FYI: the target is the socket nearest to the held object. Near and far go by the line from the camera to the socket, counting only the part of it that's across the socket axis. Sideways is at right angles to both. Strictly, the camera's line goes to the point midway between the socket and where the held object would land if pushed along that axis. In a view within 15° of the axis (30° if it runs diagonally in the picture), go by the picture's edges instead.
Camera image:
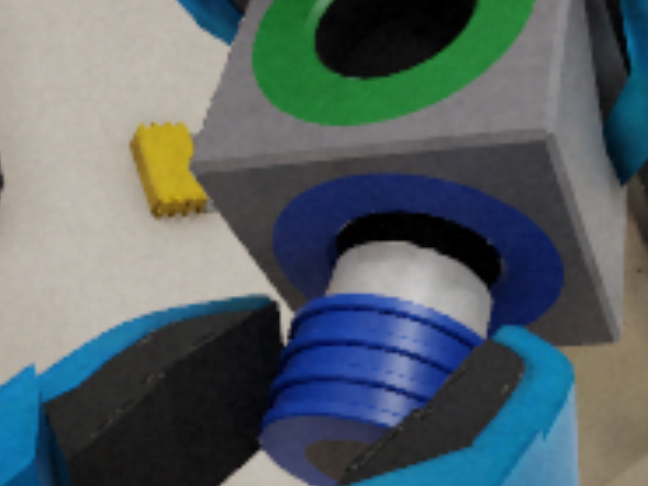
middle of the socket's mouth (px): (416, 266)
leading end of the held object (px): (413, 286)
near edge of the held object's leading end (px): (420, 242)
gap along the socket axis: 2.1 mm
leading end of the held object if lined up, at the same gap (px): (414, 275)
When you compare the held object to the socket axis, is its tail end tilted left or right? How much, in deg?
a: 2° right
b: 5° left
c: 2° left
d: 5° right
b
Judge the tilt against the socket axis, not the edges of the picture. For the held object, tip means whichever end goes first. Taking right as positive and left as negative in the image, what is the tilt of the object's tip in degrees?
5°
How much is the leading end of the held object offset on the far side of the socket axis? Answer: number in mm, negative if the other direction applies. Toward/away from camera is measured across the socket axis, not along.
3.9
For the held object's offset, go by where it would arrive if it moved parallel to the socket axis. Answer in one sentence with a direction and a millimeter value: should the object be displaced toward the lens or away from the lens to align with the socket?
It should be displaced 3.9 mm toward the lens.
